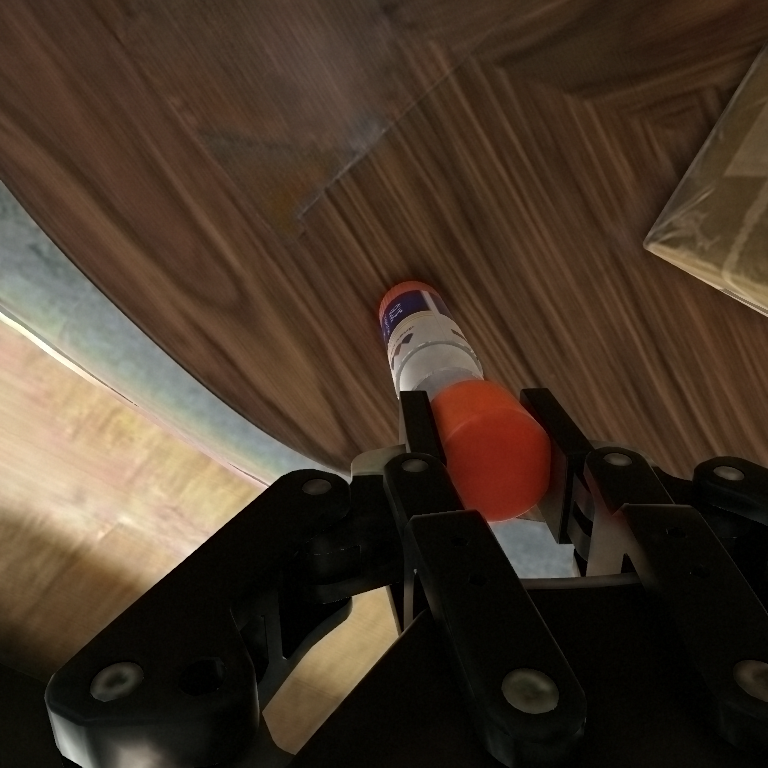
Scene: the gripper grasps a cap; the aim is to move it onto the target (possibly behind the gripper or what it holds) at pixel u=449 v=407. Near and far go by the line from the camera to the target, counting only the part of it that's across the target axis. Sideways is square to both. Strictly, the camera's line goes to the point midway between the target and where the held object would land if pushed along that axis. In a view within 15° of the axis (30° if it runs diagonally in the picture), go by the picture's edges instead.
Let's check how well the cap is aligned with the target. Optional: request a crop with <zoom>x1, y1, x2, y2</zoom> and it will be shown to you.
<zoom>390, 290, 600, 500</zoom>
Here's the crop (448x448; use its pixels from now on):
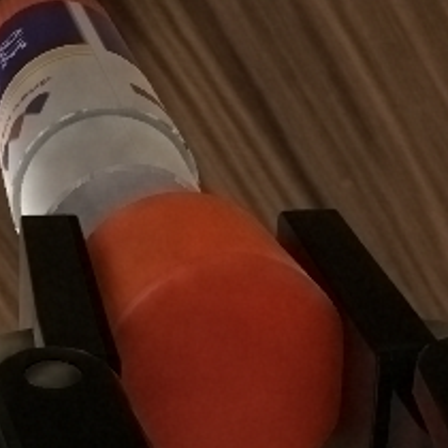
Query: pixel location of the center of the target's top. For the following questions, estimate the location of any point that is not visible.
(127, 251)
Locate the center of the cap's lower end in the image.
(175, 300)
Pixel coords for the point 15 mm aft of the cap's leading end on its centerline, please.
(203, 344)
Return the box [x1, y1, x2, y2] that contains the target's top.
[34, 163, 219, 334]
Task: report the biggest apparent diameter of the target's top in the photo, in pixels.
187 px
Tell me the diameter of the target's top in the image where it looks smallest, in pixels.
168 px
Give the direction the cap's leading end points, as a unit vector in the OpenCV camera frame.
[-0.08, -0.25, 0.96]
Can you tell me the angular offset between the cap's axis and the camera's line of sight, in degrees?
22°
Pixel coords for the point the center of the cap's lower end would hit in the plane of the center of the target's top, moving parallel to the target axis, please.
(154, 252)
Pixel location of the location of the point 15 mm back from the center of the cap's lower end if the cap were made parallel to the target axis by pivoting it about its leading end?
(202, 359)
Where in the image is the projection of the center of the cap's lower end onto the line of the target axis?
(146, 298)
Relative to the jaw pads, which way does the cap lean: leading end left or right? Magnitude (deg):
left, 1°
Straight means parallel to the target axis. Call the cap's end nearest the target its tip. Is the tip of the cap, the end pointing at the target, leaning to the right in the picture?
No
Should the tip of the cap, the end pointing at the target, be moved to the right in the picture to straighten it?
Yes
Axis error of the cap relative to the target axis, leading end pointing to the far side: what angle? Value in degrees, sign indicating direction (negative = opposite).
6
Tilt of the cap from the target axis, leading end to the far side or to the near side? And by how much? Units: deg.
far side, 6°
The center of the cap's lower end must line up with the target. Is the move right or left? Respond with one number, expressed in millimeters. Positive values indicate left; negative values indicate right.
3
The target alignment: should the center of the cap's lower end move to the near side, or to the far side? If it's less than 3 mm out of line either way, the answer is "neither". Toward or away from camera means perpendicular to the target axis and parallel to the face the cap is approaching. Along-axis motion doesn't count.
neither
